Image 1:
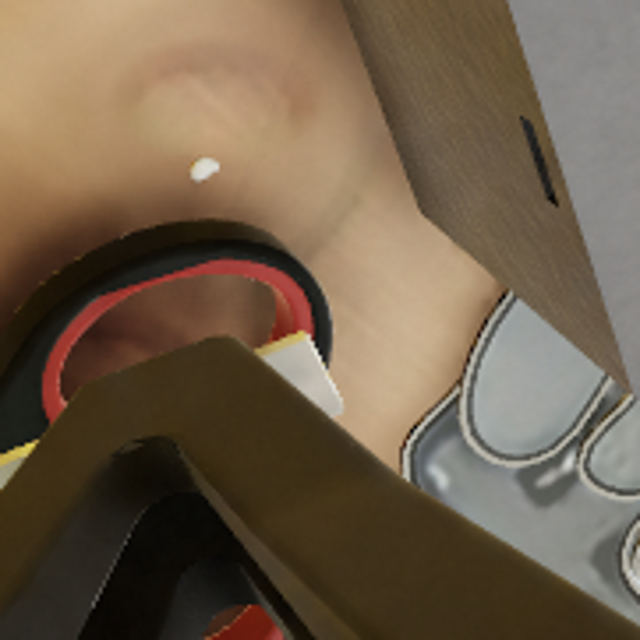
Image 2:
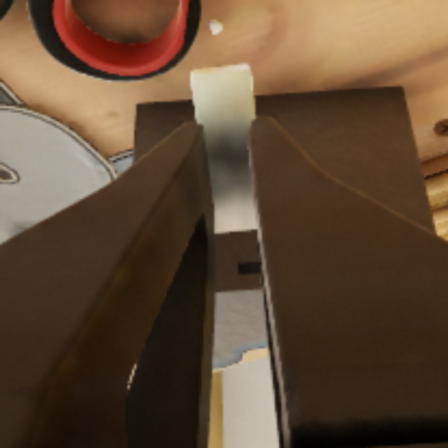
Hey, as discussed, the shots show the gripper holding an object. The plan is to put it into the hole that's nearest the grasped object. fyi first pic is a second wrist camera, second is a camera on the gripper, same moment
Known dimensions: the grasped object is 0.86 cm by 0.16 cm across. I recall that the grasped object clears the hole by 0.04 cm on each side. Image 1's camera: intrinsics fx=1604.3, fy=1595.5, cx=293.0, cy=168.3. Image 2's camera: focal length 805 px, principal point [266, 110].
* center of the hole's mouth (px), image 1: [539, 161]
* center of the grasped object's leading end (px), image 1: [327, 370]
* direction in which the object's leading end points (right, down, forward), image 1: [0.92, -0.39, -0.05]
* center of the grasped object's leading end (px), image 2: [239, 228]
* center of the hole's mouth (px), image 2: [262, 267]
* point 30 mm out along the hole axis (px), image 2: [255, 172]
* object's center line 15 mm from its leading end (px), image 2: [229, 153]
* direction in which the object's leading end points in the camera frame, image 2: [0.08, 0.81, 0.58]
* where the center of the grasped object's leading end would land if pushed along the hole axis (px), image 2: [248, 308]
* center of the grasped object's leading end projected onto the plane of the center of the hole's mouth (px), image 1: [595, 223]
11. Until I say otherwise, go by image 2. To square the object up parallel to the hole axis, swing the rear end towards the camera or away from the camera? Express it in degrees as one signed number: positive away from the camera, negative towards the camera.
-14
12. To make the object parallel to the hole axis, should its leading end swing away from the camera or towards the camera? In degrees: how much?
14 deg away
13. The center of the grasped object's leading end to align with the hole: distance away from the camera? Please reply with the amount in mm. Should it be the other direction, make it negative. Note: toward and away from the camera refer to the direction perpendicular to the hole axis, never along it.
8
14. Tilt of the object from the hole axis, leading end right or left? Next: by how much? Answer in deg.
1 deg right
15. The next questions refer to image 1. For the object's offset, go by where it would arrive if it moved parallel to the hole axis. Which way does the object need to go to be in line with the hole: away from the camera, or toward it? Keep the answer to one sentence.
It needs to go away from the camera.
